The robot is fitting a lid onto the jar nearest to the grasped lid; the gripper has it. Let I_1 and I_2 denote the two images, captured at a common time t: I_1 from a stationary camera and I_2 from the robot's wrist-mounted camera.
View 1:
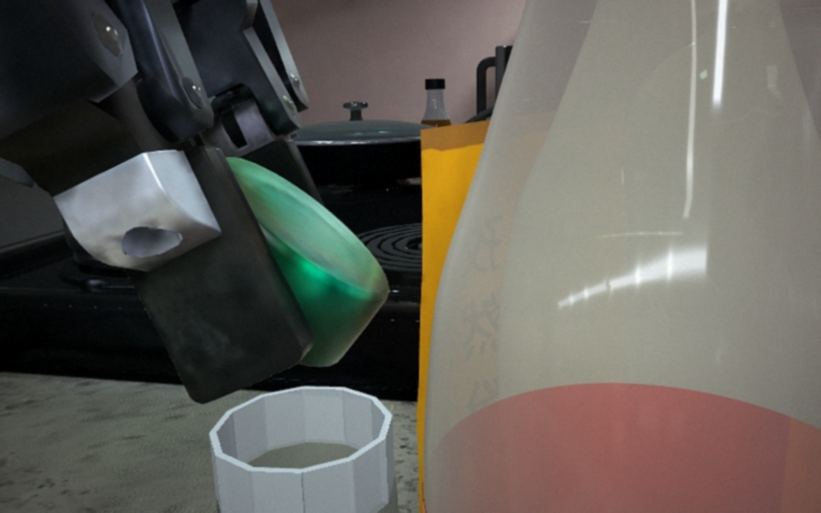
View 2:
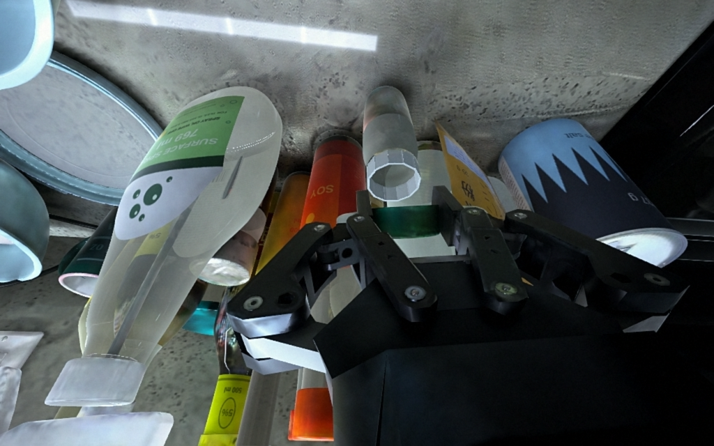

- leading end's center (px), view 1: (257, 292)
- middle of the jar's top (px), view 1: (302, 424)
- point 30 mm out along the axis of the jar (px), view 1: (291, 282)
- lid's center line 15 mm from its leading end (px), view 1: (301, 235)
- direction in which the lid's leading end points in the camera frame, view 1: [-0.62, 0.76, 0.19]
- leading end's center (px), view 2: (402, 205)
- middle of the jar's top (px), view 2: (393, 183)
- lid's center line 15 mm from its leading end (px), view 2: (403, 230)
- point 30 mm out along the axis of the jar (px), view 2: (397, 217)
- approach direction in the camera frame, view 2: [0.00, -0.79, 0.62]
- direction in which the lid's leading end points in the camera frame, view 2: [-0.07, -1.00, -0.03]
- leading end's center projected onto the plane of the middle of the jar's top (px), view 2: (398, 174)
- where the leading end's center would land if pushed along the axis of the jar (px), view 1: (268, 417)

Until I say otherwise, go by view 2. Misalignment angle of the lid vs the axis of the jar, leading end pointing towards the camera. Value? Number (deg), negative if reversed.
40

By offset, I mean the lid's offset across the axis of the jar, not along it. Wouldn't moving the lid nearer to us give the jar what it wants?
No

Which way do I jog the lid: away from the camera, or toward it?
away

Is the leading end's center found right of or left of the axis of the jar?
right

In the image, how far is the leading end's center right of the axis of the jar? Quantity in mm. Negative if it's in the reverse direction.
4

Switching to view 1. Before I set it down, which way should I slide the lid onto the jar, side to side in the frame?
Right
